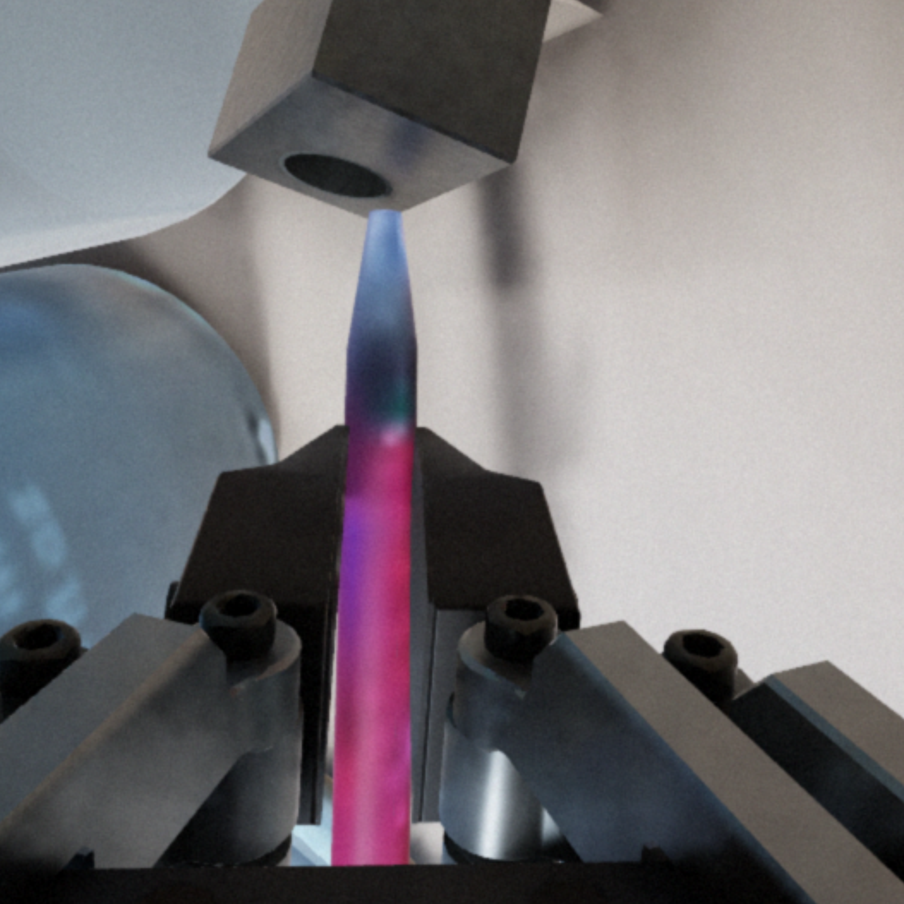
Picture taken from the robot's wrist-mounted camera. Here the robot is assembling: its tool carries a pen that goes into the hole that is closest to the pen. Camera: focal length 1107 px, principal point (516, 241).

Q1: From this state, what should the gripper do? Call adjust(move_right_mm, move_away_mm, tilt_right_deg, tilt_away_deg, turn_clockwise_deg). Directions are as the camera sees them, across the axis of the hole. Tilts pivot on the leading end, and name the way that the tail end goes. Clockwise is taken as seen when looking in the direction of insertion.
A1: adjust(-7.8, 2.1, -13, -9, 0)

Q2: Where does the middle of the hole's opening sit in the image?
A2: (335, 176)

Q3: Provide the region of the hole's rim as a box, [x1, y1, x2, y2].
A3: [283, 153, 387, 197]

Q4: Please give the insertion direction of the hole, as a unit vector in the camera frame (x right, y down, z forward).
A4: [0.20, -0.93, 0.31]

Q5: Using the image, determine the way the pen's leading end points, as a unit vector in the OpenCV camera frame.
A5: [0.01, -0.99, 0.12]

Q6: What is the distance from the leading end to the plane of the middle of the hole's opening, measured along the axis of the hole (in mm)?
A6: 3.9 mm

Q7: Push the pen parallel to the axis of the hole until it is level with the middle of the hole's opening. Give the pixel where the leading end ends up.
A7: (392, 186)
